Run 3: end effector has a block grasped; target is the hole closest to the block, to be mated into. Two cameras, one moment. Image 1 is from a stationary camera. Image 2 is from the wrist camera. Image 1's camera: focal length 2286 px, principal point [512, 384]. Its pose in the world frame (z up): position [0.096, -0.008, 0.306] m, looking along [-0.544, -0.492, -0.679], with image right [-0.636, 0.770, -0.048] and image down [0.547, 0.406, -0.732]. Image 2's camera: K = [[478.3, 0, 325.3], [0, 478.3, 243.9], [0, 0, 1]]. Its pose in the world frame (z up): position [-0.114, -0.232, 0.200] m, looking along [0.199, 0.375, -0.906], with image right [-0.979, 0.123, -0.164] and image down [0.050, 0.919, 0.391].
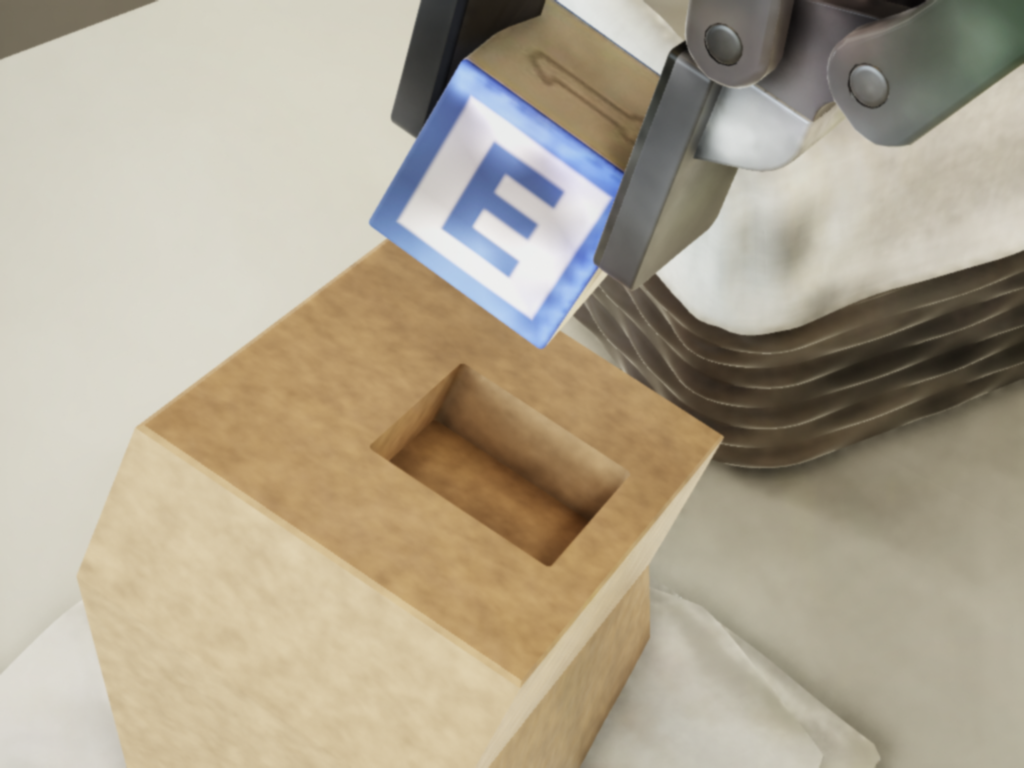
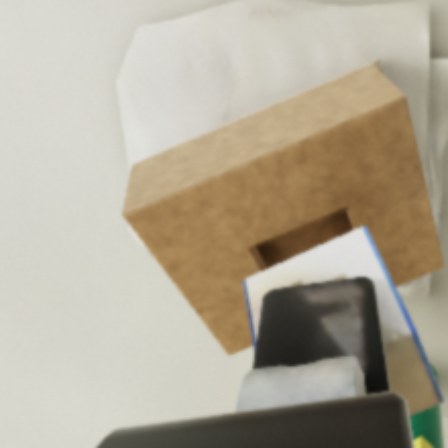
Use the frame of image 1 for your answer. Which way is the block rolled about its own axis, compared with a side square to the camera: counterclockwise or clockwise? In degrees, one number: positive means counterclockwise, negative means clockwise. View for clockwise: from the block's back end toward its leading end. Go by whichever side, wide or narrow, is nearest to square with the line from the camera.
-7
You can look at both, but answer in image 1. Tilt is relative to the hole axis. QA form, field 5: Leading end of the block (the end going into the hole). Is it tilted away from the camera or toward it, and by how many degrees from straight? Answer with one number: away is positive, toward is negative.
2°
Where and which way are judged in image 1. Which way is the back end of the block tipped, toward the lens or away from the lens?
Toward the lens
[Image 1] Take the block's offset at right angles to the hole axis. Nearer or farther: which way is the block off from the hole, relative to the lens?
Farther
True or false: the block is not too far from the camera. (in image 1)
False
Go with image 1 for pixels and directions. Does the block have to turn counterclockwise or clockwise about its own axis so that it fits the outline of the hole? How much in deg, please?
clockwise, 3 degrees
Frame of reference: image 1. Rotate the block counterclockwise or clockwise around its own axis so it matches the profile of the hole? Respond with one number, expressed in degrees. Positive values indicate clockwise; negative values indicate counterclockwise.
3
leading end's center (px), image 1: [494, 246]
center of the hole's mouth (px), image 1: [503, 460]
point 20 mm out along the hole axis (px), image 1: [556, 359]
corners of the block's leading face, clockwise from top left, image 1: [364, 225], [452, 147], [615, 266], [540, 353]
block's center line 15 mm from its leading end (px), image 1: [543, 169]
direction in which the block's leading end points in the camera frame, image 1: [-0.45, 0.68, 0.58]
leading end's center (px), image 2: [325, 290]
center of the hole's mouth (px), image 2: [315, 264]
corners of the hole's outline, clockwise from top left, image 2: [247, 248], [347, 206], [374, 279], [286, 316]
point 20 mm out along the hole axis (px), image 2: [330, 309]
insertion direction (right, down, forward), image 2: [-0.22, -0.58, 0.79]
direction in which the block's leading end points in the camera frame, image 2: [-0.24, -0.65, 0.72]
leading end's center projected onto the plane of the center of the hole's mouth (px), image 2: [302, 224]
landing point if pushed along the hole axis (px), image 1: [421, 397]
